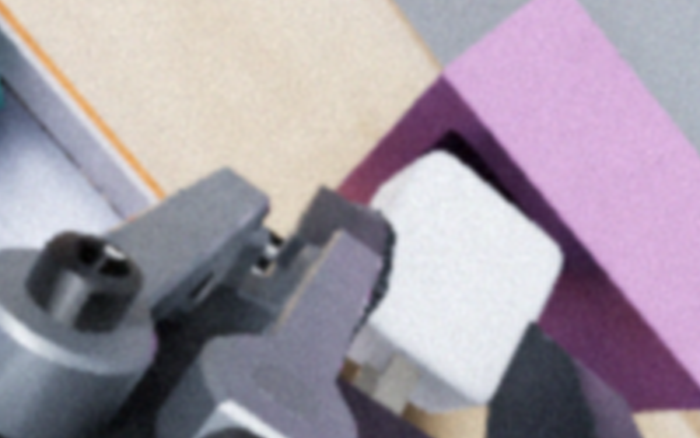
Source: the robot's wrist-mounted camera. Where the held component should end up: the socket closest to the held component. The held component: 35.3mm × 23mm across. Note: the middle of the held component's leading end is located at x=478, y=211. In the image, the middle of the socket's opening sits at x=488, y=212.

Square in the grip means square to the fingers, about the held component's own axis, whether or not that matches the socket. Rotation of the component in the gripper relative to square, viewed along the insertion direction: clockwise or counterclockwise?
Clockwise
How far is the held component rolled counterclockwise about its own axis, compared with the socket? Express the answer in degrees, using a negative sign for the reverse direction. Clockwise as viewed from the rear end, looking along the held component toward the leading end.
-5
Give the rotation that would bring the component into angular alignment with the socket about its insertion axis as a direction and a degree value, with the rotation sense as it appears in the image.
anticlockwise 5 deg
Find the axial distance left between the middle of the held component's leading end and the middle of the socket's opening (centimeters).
0.70
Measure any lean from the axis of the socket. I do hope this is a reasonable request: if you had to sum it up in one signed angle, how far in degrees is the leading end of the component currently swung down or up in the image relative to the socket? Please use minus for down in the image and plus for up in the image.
+16°
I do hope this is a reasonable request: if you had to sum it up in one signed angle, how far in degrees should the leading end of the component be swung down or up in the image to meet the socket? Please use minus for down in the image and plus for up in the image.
-16°
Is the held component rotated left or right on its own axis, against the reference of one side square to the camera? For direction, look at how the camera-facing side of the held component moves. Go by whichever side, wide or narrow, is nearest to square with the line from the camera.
right
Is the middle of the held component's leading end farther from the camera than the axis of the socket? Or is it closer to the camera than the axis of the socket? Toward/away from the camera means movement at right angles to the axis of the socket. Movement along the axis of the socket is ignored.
closer
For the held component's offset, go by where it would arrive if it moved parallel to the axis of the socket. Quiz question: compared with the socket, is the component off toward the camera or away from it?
Toward it
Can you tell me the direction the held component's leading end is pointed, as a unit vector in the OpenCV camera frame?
[0.43, -0.77, 0.47]
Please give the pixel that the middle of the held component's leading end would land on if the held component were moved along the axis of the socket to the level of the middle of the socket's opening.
x=500, y=190
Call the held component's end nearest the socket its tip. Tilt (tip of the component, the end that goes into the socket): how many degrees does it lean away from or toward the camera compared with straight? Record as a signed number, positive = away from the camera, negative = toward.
6°
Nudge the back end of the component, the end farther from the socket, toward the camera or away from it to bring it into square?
Away from it
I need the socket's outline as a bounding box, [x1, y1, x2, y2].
[411, 124, 572, 289]
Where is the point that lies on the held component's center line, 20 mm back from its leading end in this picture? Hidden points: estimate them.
x=435, y=289
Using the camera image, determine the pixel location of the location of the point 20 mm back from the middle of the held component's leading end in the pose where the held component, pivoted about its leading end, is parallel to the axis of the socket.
x=409, y=273
